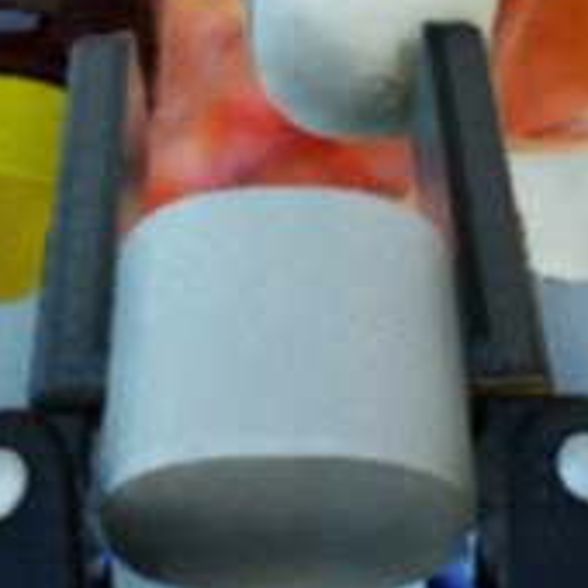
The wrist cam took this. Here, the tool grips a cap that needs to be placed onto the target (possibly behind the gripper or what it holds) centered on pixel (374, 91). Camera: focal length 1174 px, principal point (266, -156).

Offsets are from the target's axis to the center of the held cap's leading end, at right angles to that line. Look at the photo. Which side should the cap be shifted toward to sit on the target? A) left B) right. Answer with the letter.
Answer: B

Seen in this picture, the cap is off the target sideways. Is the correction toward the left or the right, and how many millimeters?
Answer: Toward the right, 9.8 mm

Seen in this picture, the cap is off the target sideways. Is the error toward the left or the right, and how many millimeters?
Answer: Toward the left, 9.8 mm

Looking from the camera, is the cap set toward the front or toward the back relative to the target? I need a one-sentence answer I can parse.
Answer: It is set toward the back.
